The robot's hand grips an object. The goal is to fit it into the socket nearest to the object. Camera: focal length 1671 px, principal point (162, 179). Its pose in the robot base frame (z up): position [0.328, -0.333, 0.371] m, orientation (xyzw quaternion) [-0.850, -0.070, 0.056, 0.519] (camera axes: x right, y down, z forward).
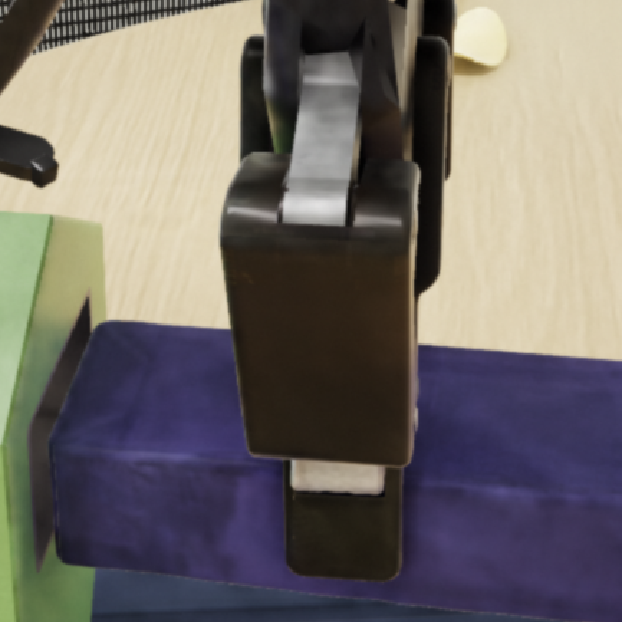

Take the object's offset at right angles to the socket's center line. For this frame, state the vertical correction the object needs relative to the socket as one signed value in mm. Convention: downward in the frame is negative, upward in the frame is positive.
+2.5 mm

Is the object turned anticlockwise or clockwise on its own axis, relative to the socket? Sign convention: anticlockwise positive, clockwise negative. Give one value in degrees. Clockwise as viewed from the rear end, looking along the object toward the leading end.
0.3

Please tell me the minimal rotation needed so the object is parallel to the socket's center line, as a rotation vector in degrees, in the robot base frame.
[0, 0, 1]

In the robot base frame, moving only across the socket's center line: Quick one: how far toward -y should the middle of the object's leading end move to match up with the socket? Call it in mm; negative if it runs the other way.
-2.3

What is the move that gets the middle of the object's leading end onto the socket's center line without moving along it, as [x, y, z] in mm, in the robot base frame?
[0.0, 2.3, 1.4]

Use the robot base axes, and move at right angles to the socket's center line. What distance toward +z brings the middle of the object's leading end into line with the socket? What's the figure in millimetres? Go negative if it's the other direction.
1.4

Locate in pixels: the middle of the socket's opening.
(65, 422)

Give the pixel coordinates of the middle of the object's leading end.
(72, 435)

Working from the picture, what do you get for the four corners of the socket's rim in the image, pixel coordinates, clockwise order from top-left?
(89, 290), (95, 416), (39, 567), (29, 429)

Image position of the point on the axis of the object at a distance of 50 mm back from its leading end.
(310, 458)

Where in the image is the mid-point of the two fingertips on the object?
(352, 496)

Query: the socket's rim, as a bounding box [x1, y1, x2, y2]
[29, 290, 95, 567]

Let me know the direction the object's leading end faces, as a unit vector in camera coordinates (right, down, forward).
[-0.98, -0.07, 0.18]

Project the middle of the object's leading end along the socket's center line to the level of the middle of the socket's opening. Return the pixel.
(63, 434)

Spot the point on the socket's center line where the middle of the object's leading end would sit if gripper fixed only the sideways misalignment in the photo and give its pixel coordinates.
(74, 423)
